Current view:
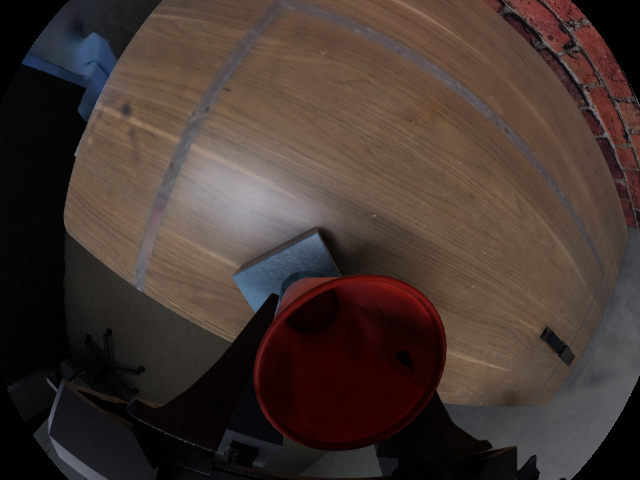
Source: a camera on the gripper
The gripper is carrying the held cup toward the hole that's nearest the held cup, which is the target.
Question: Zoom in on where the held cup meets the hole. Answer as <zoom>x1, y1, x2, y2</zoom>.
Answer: <zoom>100, 140, 440, 480</zoom>
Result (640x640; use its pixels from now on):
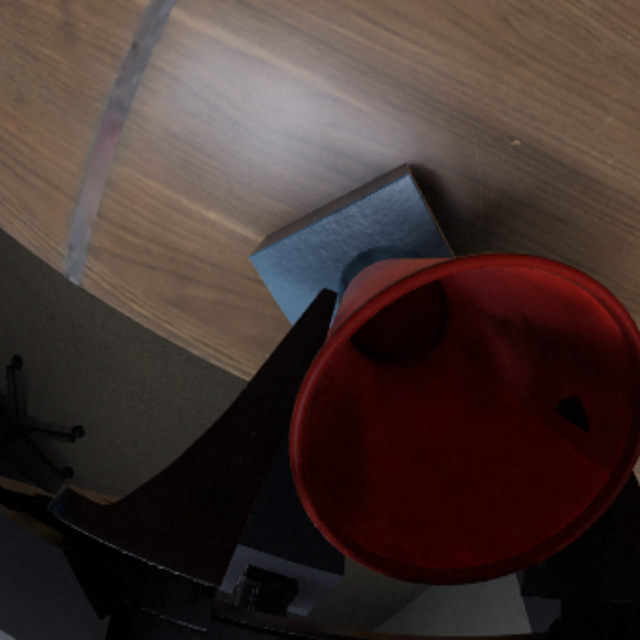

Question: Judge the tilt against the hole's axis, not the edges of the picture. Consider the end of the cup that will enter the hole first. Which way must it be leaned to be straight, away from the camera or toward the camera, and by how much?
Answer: Toward the camera, 15°

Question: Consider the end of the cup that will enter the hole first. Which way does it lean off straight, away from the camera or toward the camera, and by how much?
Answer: Away from the camera, 15°

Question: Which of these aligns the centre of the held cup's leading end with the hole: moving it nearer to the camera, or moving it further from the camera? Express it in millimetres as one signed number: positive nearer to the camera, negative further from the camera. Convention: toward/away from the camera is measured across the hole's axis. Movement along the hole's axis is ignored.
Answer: -8

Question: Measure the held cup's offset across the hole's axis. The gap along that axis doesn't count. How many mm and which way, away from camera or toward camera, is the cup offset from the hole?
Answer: 8 mm toward the camera.

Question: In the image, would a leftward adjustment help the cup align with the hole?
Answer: Yes

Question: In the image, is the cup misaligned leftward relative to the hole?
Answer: No

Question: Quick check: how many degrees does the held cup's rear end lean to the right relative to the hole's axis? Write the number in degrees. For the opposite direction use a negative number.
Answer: 7

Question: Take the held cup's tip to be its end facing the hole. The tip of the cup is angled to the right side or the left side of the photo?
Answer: It is angled to the left side.

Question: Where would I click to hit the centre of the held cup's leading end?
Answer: [394, 311]

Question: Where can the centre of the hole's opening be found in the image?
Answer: [388, 293]

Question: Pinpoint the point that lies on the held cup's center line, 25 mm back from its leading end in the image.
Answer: [402, 323]

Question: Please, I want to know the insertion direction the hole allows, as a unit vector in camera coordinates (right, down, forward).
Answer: [-0.06, -0.19, 0.98]

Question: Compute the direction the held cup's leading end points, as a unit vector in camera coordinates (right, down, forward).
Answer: [-0.17, 0.07, 0.98]

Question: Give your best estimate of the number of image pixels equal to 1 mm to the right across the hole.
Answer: 1.8

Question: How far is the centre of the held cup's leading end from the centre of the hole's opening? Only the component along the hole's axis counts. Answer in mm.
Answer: Hard to tell from this far: roughly 27 to 53 mm. A closer look would settle it.

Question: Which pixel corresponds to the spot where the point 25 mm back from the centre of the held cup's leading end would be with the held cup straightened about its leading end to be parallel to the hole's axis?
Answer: [396, 337]

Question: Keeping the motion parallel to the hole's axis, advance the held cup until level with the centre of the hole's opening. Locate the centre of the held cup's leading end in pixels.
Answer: [393, 281]
